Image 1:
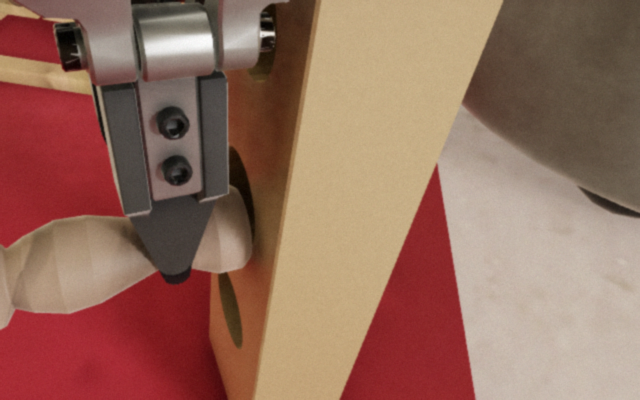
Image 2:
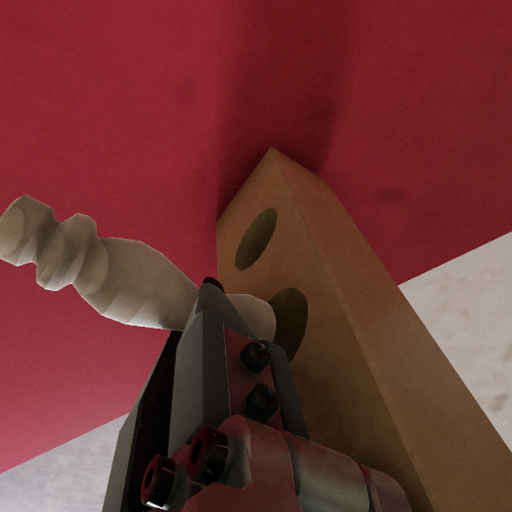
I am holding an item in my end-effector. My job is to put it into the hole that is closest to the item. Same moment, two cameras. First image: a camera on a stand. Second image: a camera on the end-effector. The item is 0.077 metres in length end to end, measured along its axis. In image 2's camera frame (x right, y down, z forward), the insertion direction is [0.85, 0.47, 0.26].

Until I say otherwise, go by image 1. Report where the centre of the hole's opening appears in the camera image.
(238, 196)
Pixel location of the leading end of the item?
(241, 223)
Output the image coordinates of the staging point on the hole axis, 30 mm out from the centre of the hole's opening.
(121, 216)
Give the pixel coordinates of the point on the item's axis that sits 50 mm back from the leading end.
(31, 262)
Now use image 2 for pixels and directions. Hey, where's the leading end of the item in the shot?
(255, 341)
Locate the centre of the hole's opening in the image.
(274, 333)
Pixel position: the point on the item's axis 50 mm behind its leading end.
(102, 264)
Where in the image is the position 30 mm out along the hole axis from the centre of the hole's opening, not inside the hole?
(183, 288)
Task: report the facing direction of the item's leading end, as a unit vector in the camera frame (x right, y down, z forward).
[0.84, 0.49, 0.25]
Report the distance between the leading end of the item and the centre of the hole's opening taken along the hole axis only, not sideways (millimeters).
1.1 mm
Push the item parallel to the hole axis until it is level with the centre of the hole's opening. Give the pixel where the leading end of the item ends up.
(258, 342)
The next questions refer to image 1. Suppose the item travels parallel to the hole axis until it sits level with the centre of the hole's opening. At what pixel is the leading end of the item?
(245, 222)
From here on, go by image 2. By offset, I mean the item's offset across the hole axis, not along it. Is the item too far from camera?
Yes
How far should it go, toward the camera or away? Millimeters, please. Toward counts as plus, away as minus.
+6.4 mm
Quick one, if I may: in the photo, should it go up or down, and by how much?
Up, 4.3 mm
